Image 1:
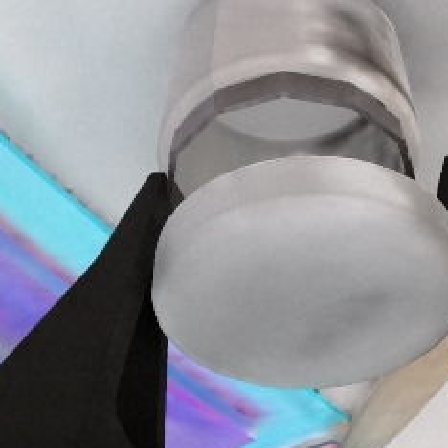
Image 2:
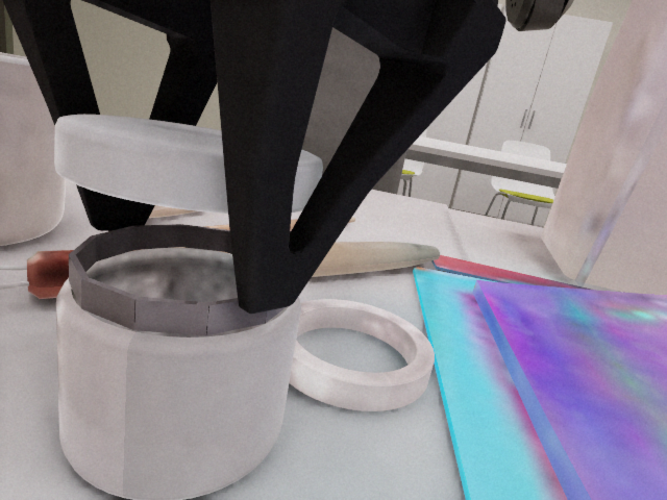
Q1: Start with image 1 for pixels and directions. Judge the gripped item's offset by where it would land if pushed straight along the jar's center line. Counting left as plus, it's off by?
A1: -3.1 mm

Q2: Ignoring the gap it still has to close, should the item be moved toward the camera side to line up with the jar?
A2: Yes

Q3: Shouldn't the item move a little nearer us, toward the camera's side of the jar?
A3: Yes

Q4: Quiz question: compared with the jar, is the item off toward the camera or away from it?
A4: Away from it
